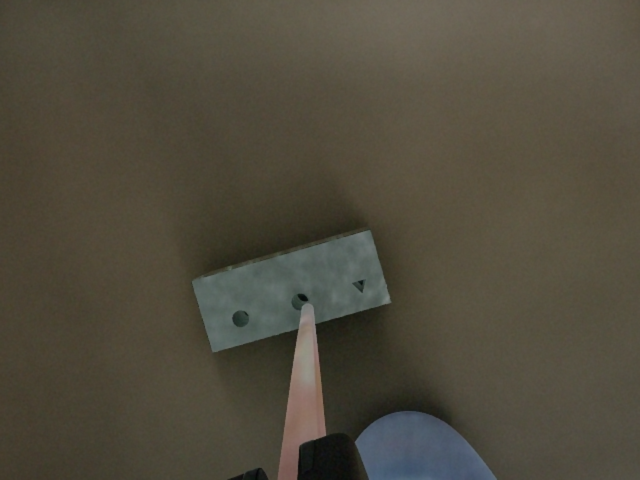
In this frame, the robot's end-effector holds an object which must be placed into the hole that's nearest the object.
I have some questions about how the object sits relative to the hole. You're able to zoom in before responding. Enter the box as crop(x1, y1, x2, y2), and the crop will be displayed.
crop(250, 240, 350, 340)
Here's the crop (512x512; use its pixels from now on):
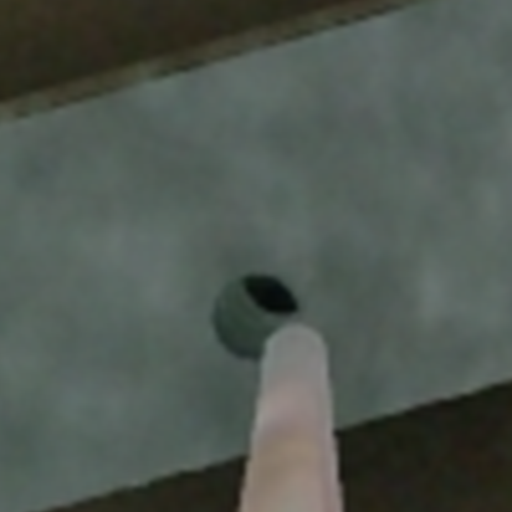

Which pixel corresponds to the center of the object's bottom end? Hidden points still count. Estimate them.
(295, 351)

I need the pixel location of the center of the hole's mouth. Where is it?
(255, 317)

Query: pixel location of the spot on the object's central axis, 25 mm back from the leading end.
(294, 400)

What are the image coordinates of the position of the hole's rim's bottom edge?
(255, 361)

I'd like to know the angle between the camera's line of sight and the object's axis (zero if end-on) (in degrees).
8

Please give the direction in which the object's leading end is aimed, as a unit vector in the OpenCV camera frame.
[-0.02, -0.04, 1.00]

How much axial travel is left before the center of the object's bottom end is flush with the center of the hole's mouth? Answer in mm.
Can't tell exactly from nearly end-on: about 0 to 15 mm. A side view would help.

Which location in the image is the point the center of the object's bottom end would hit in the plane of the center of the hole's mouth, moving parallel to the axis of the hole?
(302, 338)

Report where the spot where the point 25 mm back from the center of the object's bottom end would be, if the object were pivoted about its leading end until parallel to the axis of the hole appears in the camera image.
(267, 405)

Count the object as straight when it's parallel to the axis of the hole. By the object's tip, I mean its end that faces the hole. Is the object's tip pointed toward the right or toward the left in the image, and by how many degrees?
Toward the left, 4°

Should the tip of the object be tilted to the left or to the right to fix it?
The tip should be tilted to the right.

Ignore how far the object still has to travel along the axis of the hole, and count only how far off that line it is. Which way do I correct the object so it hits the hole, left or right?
left

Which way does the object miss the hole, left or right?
right

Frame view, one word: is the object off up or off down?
down

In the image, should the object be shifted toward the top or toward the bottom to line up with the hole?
Toward the top

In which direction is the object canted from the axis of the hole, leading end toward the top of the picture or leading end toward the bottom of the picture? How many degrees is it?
1° down
